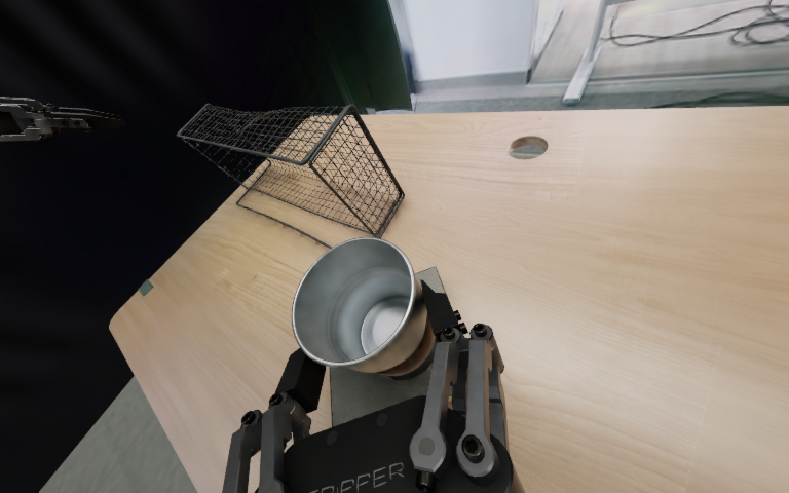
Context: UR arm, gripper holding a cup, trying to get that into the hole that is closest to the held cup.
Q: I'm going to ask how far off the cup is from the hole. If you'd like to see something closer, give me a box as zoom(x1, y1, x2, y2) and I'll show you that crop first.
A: zoom(320, 280, 470, 430)
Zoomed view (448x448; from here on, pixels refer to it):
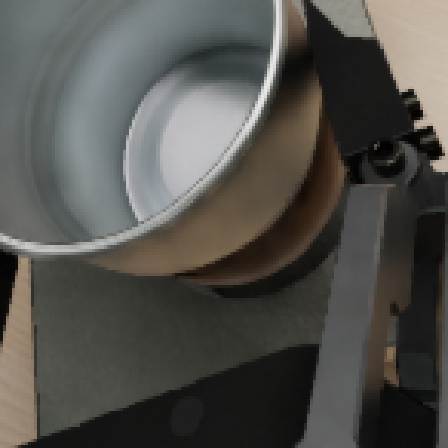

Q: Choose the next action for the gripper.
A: It's lined up and straight, so guide it straight in.

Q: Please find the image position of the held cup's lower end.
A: (226, 150)

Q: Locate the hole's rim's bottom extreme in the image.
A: (242, 298)

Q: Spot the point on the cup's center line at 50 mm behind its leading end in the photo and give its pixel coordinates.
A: (157, 92)

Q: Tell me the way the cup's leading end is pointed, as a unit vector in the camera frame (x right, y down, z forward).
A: [0.32, 0.53, 0.79]

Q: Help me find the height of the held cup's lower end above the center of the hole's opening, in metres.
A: 0.0126 m

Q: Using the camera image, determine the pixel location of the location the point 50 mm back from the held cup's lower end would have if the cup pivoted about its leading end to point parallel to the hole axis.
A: (156, 91)

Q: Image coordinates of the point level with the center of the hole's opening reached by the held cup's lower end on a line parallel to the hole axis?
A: (240, 161)

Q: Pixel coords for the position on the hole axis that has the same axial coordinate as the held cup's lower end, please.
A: (227, 148)
